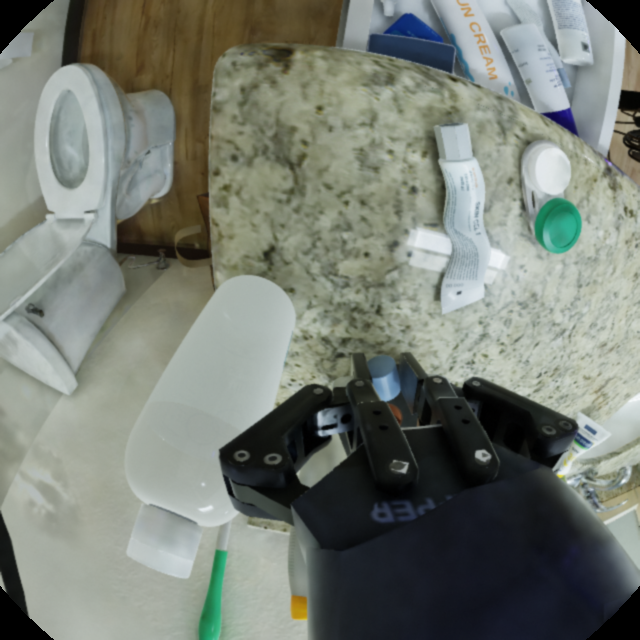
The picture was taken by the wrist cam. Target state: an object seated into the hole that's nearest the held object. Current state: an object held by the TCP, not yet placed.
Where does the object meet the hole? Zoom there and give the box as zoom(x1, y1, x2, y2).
zoom(310, 340, 440, 470)
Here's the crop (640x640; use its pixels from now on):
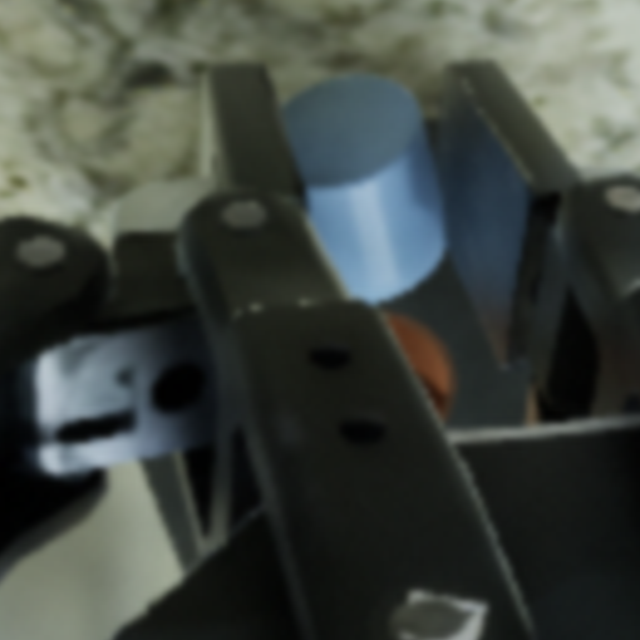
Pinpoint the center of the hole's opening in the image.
(364, 389)
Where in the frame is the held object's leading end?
(368, 243)
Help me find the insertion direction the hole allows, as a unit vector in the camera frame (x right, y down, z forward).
[0.29, 0.77, 0.57]
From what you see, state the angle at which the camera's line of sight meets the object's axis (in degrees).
45°
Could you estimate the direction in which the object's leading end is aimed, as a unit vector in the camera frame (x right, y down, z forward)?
[0.32, 0.83, 0.46]
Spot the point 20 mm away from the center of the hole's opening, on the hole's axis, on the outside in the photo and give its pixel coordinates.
(344, 303)
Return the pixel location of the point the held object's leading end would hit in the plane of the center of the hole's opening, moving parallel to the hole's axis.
(383, 319)
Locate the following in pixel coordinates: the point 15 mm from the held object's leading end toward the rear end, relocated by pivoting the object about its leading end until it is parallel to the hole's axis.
(352, 167)
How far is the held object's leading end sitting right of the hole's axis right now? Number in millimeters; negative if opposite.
4.5
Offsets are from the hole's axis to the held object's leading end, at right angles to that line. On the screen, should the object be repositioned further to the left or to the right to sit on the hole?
It should be repositioned further to the left.
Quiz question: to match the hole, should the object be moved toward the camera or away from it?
Toward it
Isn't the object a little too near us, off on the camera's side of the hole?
No
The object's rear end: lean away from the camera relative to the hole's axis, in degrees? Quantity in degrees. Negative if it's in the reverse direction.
7
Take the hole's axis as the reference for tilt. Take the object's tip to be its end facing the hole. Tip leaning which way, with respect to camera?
Toward the camera.
